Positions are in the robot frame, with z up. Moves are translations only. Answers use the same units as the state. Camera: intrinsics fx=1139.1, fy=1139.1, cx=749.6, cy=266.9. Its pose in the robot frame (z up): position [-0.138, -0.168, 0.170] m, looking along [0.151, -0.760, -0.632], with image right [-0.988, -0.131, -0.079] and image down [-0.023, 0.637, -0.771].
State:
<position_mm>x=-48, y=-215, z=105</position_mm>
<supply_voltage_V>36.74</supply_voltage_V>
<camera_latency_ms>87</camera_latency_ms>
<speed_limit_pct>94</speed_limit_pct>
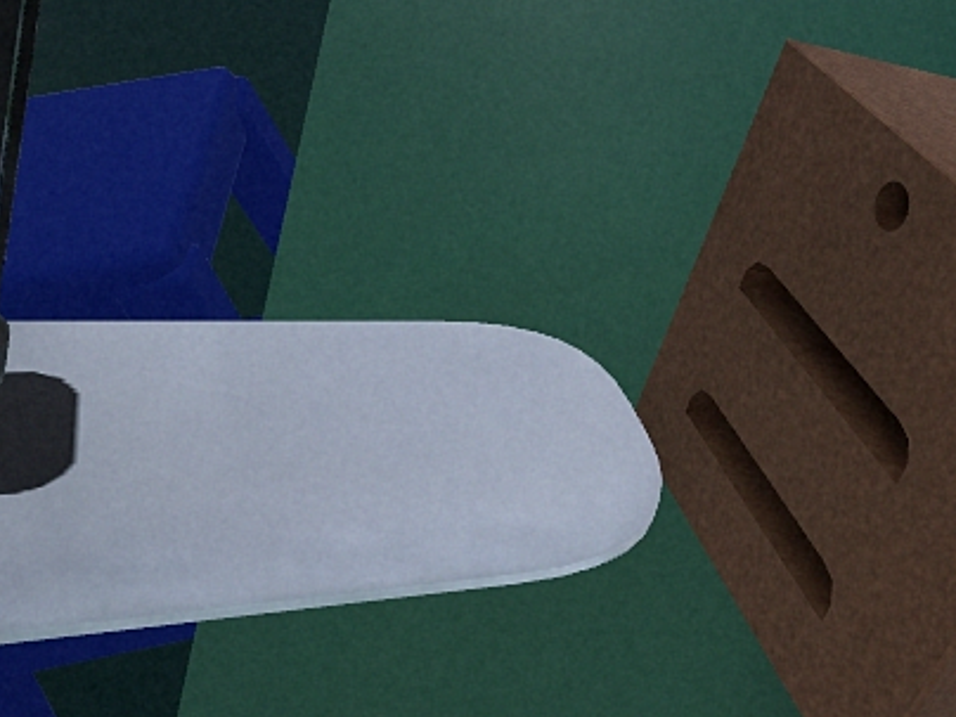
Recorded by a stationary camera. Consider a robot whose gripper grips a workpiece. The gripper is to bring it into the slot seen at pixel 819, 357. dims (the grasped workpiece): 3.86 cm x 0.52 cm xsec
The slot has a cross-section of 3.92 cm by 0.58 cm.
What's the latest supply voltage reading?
36.74 V
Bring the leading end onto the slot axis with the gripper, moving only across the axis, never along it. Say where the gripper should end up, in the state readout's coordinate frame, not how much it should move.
x=-51, y=-219, z=113
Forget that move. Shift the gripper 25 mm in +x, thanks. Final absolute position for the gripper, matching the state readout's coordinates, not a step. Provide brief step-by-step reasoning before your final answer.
Now at x=-48, y=-215, z=105
Move by x=25, y=0, z=0
x: -48 + 25 = -23
y: -215 + 0 = -215
z: 105 + 0 = 105
Answer: x=-23, y=-215, z=105
